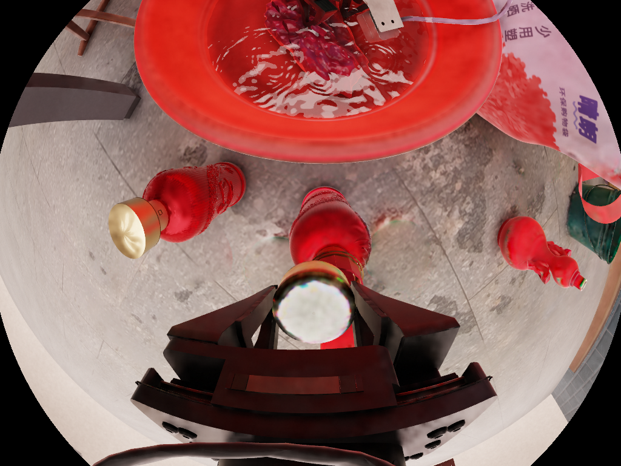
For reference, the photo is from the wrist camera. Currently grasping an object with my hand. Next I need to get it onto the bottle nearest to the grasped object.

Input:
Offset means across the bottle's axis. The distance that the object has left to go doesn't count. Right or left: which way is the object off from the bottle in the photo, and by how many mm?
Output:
Left, 14 mm

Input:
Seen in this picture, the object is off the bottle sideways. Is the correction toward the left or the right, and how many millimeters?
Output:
Toward the right, 14 mm

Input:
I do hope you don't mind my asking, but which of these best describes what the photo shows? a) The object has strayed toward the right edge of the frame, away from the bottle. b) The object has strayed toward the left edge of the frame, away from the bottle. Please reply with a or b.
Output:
b

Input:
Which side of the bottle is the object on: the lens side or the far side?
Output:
the lens side

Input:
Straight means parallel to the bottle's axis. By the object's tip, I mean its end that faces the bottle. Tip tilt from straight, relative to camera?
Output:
12° away from the camera.
